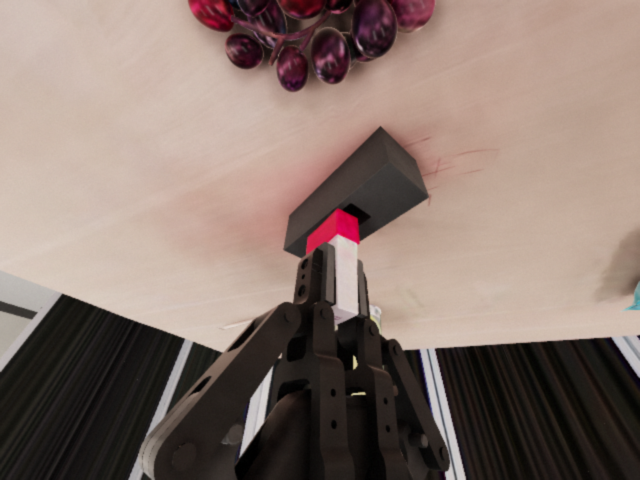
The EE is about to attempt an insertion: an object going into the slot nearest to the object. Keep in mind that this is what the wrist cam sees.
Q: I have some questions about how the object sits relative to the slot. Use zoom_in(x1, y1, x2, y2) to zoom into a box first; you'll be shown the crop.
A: zoom_in(280, 150, 400, 270)
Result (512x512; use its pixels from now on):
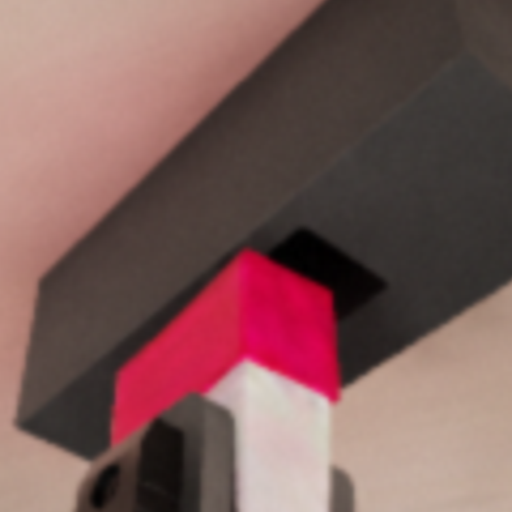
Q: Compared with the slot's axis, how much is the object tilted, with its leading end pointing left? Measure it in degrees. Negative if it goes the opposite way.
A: 0
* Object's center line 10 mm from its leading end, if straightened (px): [218, 382]
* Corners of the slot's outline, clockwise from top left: [140, 354], [302, 224], [391, 285], [225, 401]
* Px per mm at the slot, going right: 6.0
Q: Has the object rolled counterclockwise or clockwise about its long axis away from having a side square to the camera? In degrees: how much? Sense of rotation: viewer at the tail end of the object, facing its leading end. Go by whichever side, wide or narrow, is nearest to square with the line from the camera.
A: 35° clockwise
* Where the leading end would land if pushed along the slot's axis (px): [219, 321]
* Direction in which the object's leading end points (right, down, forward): [0.05, -0.79, 0.61]
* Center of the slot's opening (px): [259, 321]
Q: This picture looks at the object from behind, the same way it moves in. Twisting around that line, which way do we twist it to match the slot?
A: Clockwise.
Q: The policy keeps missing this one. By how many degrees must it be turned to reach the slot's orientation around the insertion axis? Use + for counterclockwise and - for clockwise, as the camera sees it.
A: -6°
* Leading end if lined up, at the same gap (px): [260, 335]
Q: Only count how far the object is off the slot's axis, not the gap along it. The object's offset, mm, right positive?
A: -6.7 mm
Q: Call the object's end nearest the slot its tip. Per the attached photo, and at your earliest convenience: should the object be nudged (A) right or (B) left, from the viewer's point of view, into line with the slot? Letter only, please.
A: A
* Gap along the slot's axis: 0.31 cm
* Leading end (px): [219, 335]
